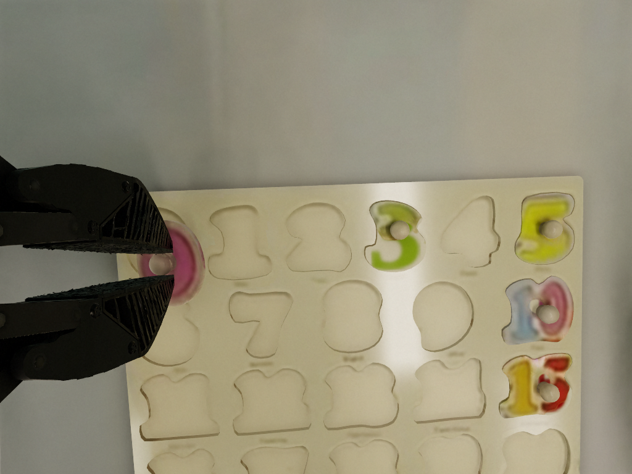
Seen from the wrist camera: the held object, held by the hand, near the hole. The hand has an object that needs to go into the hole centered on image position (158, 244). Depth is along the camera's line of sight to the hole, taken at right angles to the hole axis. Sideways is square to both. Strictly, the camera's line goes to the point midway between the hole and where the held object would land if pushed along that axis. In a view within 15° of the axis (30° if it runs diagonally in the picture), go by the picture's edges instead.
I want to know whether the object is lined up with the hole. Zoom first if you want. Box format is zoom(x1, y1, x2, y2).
zoom(100, 190, 310, 400)
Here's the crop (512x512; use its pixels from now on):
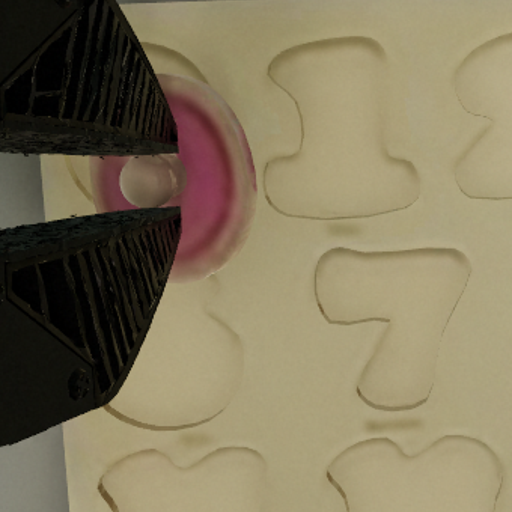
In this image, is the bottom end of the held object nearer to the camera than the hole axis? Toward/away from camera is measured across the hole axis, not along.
Yes
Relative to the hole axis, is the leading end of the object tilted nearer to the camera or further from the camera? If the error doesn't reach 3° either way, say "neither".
Nearer
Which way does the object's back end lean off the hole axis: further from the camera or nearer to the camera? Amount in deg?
Further, 18°
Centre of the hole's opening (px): [141, 132]
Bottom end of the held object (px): [173, 177]
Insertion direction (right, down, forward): [-0.04, -0.08, 1.00]
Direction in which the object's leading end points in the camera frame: [0.28, -0.10, 0.95]
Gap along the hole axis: 35.6 mm
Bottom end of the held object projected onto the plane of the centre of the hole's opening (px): [219, 156]
